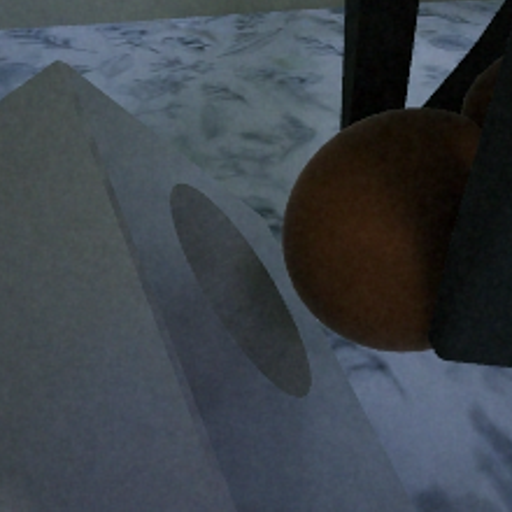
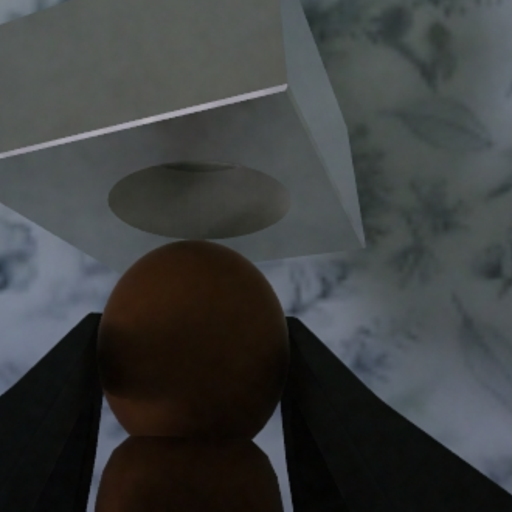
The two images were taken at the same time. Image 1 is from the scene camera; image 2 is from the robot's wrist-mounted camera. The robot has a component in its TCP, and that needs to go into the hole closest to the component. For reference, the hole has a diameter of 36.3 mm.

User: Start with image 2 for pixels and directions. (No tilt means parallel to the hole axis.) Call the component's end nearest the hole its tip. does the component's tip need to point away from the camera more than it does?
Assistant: yes

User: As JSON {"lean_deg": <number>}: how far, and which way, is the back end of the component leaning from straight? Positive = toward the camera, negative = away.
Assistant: {"lean_deg": -3.2}

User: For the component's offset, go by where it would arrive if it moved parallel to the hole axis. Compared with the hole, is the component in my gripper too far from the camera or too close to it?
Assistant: It's too far from the camera.

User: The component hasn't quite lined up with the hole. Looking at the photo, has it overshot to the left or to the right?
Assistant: It has overshot to the left.
